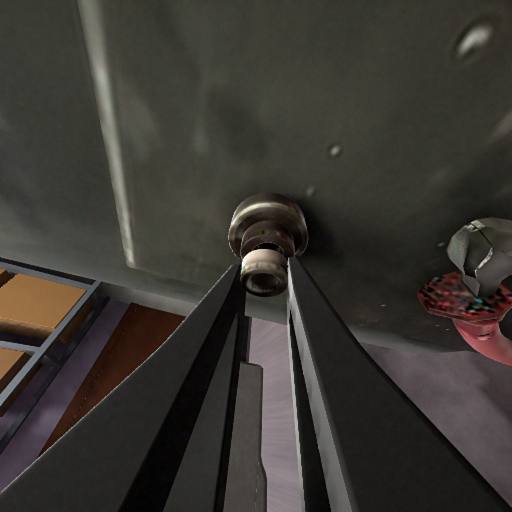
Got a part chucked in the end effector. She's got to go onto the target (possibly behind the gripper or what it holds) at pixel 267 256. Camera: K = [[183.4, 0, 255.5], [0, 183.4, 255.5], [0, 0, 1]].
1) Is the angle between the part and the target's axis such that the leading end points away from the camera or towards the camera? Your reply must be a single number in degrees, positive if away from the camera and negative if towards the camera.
0
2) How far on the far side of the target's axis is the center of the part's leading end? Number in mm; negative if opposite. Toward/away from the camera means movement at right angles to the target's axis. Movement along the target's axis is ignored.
2.9
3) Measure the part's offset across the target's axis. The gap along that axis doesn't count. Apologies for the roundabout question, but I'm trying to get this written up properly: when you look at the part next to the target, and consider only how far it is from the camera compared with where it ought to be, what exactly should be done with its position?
Move it closer to the camera
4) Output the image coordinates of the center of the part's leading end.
[265, 264]
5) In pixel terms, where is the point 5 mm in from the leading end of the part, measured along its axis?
[264, 275]
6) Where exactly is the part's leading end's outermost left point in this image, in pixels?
[242, 263]
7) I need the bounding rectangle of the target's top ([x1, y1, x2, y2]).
[240, 234, 295, 273]
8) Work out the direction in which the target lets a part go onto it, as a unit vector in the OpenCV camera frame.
[0.06, -0.71, 0.71]
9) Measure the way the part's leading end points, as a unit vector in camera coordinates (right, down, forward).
[0.07, -0.70, 0.71]
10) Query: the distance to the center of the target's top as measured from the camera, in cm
6.3 cm
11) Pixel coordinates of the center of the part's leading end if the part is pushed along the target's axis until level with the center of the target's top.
[265, 262]
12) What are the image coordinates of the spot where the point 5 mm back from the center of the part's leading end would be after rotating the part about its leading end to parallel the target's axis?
[264, 275]
